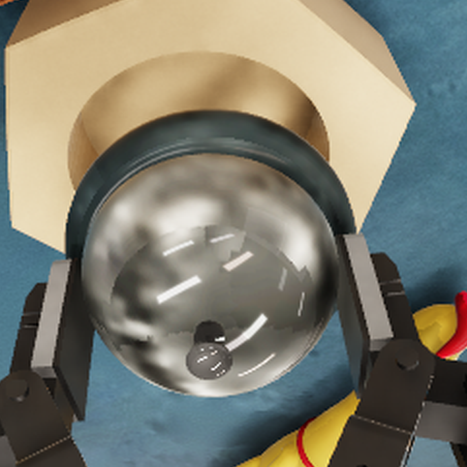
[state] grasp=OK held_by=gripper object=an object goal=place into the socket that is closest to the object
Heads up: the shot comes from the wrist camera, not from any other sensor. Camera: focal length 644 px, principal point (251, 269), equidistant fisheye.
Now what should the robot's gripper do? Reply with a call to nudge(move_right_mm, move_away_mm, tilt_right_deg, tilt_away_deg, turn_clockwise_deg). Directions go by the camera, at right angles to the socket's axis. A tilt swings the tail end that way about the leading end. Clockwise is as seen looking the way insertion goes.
nudge(-2.8, -2.2, 2, 19, 0)
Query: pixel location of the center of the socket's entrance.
(198, 167)
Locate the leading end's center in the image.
(210, 250)
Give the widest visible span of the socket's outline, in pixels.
263 px
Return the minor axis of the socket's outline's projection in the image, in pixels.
205 px
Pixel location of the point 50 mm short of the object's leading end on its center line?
(209, 357)
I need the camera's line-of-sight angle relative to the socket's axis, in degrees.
38.9 degrees
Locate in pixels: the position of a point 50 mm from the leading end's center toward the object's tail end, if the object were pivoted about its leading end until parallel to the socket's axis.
(217, 407)
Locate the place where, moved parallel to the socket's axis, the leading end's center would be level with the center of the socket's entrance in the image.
(207, 172)
